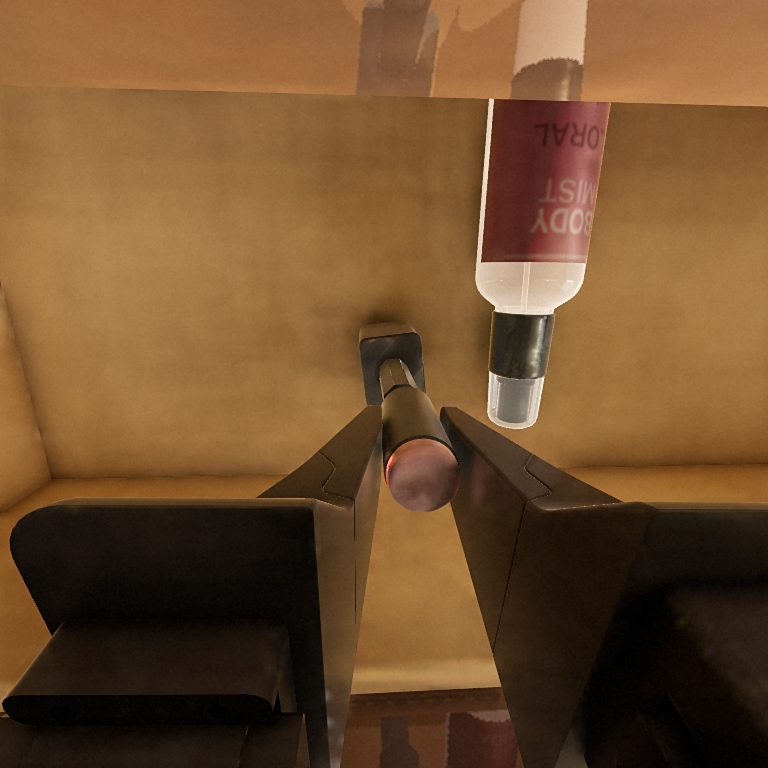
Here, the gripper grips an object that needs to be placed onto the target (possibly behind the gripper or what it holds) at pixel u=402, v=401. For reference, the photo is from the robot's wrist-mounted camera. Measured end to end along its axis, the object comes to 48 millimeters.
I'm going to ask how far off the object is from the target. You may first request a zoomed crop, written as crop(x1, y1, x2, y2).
crop(350, 360, 480, 490)
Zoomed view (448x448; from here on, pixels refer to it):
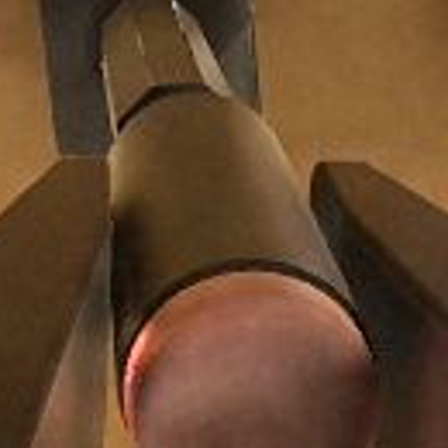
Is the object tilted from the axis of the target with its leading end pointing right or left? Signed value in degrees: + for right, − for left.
0.9
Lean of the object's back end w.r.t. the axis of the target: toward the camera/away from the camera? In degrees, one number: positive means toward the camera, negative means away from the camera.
3.4
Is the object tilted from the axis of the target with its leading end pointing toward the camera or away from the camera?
away
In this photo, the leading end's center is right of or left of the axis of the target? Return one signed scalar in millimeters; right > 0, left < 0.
0.4
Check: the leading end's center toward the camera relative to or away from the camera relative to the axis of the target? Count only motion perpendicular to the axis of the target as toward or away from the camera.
away
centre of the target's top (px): (179, 143)
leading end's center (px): (195, 181)
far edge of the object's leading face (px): (220, 263)
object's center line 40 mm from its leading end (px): (242, 365)
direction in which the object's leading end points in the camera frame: [-0.02, -0.22, 0.97]
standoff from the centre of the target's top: 4.8 mm
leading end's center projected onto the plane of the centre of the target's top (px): (190, 164)
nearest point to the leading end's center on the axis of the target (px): (184, 160)
